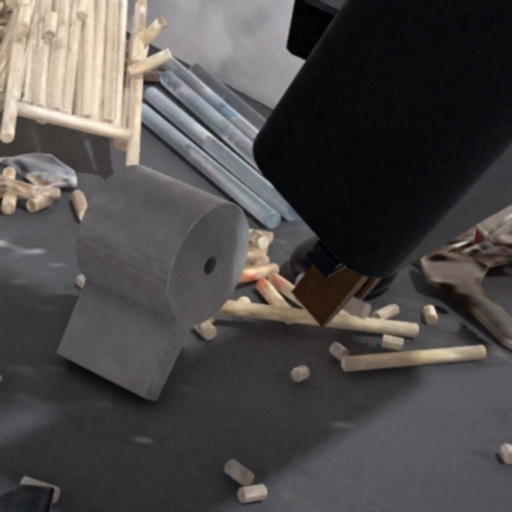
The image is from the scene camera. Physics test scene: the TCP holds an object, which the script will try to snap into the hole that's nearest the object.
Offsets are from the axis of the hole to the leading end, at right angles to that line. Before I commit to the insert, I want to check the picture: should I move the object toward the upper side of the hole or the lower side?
Move it toward the lower side in the picture.

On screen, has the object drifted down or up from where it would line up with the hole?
Up

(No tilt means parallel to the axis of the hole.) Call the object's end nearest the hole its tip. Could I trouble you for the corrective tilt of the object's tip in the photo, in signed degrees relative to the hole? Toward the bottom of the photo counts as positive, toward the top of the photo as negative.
+1.7°

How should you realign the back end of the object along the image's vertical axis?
Tilt it up
